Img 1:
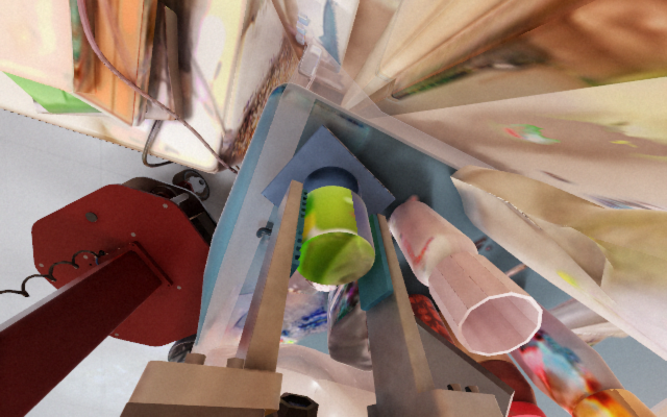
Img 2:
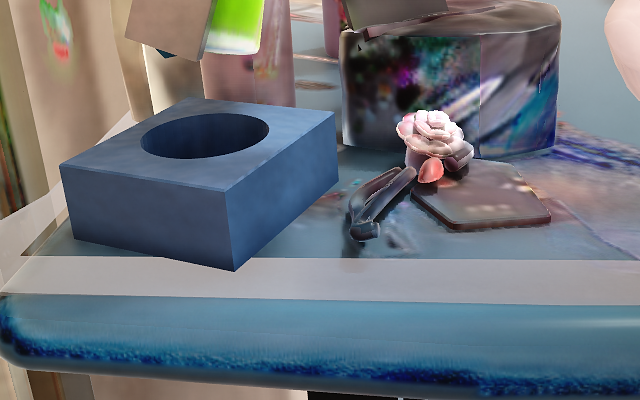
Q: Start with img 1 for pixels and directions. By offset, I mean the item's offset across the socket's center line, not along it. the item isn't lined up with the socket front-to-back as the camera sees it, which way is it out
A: back, away from the camera
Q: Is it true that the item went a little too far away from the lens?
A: Yes
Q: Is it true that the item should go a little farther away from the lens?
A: No
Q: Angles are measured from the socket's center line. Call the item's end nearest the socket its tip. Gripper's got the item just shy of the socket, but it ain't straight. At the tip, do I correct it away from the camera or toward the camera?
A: Away
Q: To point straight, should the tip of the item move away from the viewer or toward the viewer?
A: away
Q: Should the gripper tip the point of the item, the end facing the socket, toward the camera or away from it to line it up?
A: Away from it
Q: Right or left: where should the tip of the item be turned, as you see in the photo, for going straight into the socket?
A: right
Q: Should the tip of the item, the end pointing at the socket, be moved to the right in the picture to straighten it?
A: Yes
